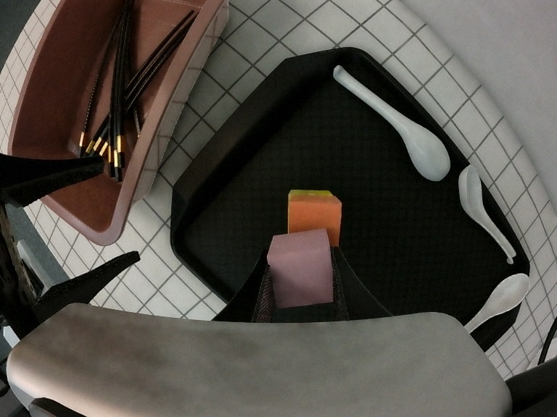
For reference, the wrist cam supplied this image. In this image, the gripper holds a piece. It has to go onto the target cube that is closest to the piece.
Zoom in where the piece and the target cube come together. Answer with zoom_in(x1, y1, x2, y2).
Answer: zoom_in(240, 150, 430, 340)
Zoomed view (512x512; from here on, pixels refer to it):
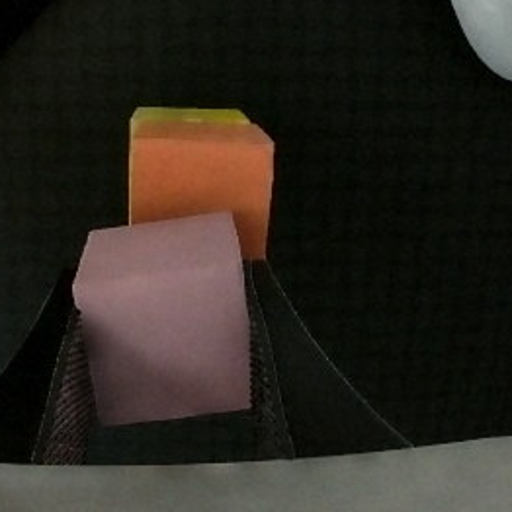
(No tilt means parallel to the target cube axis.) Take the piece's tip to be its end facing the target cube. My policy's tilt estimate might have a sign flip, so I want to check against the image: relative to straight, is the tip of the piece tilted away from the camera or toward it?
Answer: The tip is tilted toward the camera.
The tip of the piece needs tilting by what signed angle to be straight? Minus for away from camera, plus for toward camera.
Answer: -3.9°
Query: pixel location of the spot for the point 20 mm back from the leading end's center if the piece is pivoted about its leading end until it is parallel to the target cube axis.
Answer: (168, 315)
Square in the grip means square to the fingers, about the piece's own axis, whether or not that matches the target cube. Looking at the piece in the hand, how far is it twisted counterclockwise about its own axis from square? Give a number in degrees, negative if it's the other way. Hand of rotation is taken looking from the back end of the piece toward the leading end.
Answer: 6.2
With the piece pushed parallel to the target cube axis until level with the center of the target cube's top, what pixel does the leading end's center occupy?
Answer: (170, 280)
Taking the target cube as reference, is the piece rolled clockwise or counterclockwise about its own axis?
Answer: counterclockwise
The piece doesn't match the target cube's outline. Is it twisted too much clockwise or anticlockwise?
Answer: anticlockwise
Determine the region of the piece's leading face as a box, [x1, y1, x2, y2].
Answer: [88, 209, 246, 353]
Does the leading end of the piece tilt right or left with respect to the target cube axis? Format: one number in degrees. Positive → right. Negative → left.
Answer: -0.6
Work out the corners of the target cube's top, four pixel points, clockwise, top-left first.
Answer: (131, 137), (275, 141), (266, 279), (128, 275)
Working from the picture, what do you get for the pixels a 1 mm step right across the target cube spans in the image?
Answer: 4.1
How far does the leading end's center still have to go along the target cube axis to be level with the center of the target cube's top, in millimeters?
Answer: Can't tell exactly when looking along the axis: about 0 to 7 mm. A look from the side would settle it.
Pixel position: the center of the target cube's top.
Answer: (200, 210)
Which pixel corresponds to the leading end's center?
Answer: (169, 284)
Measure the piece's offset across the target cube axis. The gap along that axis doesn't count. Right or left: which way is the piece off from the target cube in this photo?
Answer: It's off to the left.
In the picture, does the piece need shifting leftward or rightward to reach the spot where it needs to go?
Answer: It needs shifting rightward.
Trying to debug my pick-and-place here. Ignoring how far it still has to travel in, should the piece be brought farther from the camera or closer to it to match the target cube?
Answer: Closer
